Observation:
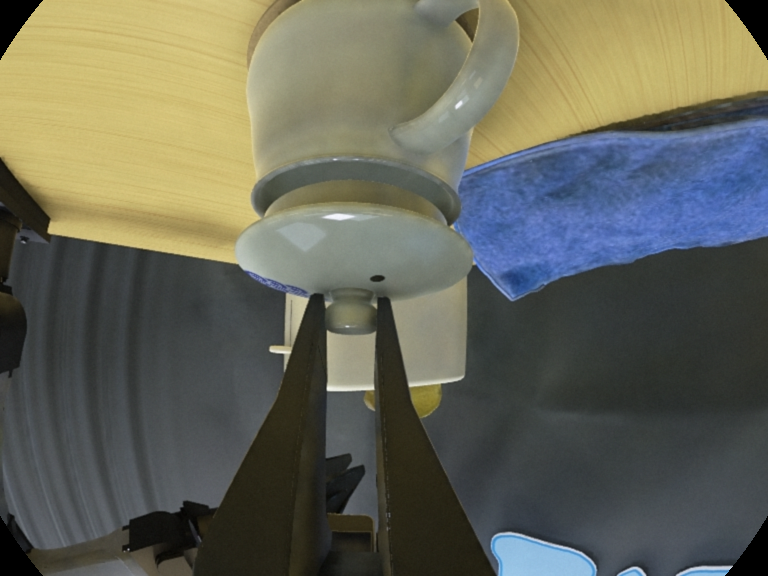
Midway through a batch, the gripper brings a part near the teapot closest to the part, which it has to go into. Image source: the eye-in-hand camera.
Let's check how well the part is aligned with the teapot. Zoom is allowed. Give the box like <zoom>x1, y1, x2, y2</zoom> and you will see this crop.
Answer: <zoom>130, 70, 570, 510</zoom>
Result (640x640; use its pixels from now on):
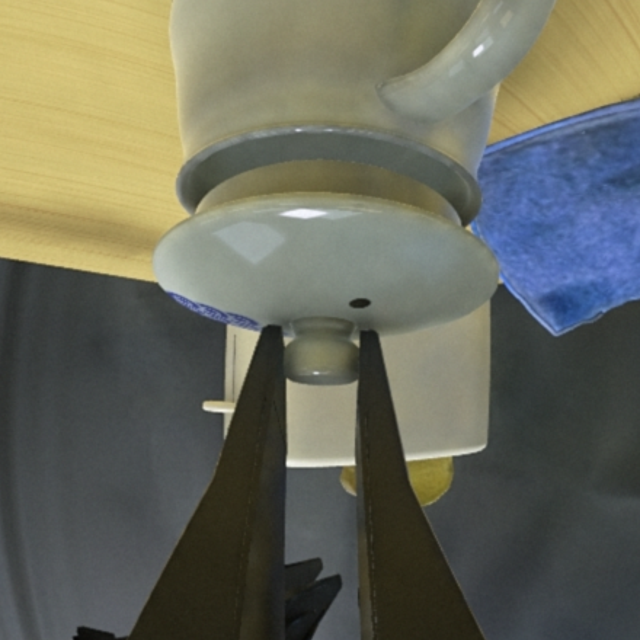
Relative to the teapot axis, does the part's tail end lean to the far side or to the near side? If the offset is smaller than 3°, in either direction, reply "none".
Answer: near side
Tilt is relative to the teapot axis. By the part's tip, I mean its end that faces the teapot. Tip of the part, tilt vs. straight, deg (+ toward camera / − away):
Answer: -9°
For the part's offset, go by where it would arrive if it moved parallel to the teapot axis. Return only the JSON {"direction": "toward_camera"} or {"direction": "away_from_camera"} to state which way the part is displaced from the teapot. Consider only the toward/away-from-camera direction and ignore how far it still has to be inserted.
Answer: {"direction": "toward_camera"}
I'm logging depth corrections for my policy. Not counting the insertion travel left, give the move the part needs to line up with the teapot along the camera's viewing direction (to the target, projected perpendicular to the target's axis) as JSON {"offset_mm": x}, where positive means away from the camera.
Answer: {"offset_mm": 3}
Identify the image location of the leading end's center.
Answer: [327, 236]
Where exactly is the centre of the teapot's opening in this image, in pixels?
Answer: [327, 210]
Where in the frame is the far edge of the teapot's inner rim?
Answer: [325, 252]
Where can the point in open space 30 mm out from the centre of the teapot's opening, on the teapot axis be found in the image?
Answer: [320, 358]
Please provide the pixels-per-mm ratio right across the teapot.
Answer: 4.9
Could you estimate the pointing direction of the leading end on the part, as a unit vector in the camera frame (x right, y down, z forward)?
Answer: [0.01, -0.95, 0.30]
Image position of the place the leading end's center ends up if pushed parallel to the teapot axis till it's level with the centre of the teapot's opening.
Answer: [329, 205]
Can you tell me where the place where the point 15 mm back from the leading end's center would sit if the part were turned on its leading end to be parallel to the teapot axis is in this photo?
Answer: [323, 312]
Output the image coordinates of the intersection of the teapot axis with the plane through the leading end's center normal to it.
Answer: [326, 241]
